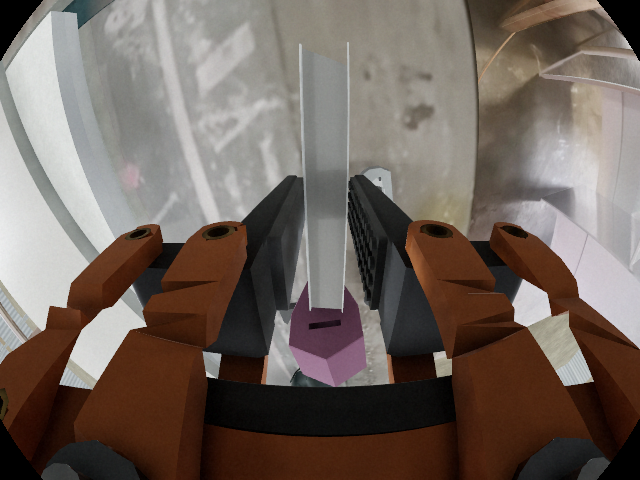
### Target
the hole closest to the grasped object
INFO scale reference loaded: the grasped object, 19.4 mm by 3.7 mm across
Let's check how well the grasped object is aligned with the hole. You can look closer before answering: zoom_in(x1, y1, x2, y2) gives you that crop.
zoom_in(200, 160, 400, 360)
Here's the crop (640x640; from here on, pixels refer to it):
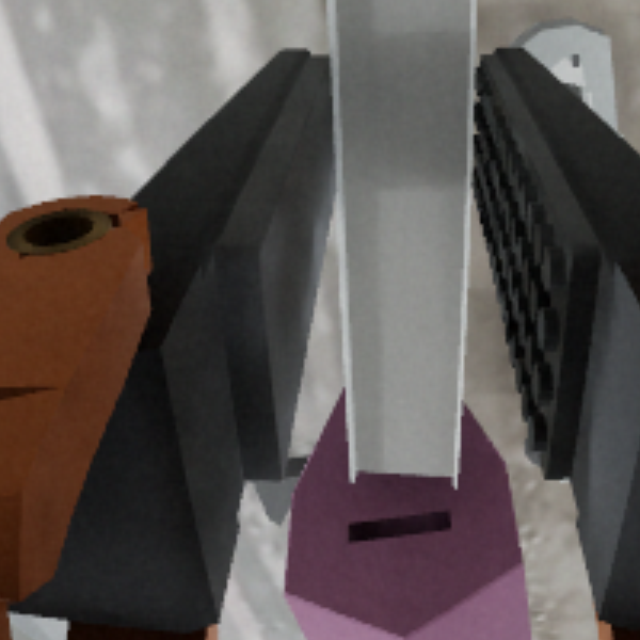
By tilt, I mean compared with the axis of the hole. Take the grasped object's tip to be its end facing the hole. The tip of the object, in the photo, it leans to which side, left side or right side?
left
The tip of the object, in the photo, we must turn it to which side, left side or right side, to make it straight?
right
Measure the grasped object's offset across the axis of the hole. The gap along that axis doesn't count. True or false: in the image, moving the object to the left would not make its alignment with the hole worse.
True
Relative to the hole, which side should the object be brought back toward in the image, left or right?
Left
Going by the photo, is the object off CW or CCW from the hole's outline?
It's off 7° CW.
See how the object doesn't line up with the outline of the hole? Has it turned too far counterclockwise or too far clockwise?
clockwise
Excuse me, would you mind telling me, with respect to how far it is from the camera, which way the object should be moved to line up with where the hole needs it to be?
Farther from the camera
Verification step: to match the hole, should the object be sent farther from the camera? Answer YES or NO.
YES
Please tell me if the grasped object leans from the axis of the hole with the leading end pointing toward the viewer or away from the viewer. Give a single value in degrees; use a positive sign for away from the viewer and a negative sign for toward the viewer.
-1
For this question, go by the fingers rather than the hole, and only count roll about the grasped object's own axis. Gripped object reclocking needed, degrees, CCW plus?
+5°
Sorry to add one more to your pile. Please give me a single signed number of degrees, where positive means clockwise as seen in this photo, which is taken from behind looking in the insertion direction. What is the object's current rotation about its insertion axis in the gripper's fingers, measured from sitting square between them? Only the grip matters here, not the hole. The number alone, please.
5
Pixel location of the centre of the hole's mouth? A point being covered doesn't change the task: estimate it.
(399, 526)
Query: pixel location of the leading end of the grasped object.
(404, 478)
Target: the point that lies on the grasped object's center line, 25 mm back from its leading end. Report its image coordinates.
(404, 371)
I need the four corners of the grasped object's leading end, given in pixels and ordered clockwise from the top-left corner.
(353, 468), (457, 473), (457, 488), (350, 481)
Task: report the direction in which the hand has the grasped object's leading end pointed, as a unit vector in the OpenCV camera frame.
[0.02, 0.87, 0.49]
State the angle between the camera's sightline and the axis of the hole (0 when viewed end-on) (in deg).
40
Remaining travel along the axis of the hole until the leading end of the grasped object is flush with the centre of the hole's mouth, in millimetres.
16 mm
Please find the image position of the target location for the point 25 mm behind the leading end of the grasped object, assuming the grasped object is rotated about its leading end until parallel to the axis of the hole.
(378, 377)
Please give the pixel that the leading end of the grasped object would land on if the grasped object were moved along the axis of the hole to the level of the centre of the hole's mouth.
(418, 531)
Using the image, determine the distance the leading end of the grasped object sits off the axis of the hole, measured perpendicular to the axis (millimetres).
4
